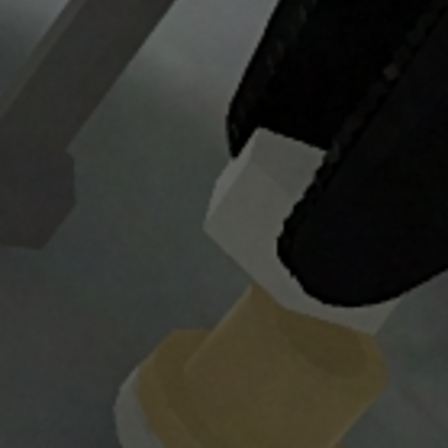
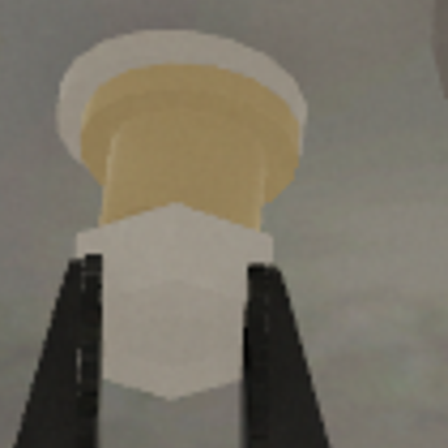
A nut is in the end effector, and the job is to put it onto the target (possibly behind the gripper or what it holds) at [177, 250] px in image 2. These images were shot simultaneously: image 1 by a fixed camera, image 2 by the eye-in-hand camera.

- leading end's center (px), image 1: [294, 258]
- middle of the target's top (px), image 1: [320, 335]
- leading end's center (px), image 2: [173, 266]
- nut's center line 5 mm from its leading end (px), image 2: [173, 341]
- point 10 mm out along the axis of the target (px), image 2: [160, 397]
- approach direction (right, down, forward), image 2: [0.08, -0.77, 0.64]
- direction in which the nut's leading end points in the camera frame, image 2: [-0.01, -0.76, 0.65]
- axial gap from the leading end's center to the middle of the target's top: 4.4 mm
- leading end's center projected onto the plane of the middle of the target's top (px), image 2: [180, 203]
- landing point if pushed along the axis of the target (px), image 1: [250, 310]

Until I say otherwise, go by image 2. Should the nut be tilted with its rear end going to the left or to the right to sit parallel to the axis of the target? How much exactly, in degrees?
left, 5.2°

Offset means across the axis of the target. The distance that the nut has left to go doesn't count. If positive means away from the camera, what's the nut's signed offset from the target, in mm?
-5.2 mm

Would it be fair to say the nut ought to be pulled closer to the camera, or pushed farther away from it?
pushed

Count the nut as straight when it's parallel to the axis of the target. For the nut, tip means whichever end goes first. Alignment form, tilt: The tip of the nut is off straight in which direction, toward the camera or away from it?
The tip is off straight by 1.6° away from the camera.

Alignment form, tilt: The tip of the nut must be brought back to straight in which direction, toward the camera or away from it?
The tip must be brought back 1.6° toward the camera.

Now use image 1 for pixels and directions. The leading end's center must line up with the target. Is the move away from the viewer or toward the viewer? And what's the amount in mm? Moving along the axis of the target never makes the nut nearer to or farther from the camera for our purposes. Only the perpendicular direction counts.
away, 3.4 mm

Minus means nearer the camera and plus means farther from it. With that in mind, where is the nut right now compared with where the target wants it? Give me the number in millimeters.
-3.4 mm
